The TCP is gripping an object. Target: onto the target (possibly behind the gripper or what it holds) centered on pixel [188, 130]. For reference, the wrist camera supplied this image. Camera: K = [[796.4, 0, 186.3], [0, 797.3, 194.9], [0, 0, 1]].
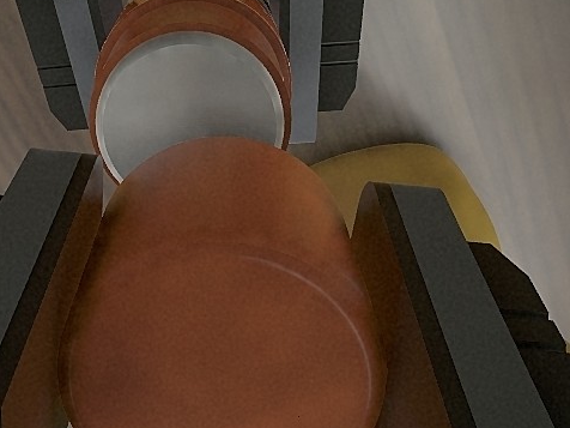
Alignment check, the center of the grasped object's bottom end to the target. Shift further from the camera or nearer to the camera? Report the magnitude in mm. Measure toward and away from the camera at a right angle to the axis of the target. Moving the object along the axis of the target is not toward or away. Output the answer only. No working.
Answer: nearer, 9.8 mm
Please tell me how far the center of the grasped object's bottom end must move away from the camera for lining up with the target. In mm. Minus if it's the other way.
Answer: -9.8
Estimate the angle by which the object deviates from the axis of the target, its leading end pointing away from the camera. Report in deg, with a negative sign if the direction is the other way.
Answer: 1
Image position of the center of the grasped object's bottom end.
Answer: (222, 254)
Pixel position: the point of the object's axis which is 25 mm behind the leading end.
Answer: (220, 393)
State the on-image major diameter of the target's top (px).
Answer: 189 px
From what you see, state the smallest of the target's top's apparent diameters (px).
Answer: 179 px
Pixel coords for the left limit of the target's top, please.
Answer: (93, 125)
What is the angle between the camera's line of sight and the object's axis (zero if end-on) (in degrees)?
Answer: 26°
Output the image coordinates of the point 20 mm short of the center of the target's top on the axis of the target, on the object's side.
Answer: (180, 196)
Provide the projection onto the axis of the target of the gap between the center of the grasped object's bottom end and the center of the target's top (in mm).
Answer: 12.7 mm
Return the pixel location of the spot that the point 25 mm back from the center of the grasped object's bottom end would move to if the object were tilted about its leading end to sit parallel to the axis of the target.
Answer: (222, 398)
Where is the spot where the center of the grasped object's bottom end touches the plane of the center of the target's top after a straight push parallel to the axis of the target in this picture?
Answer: (222, 207)
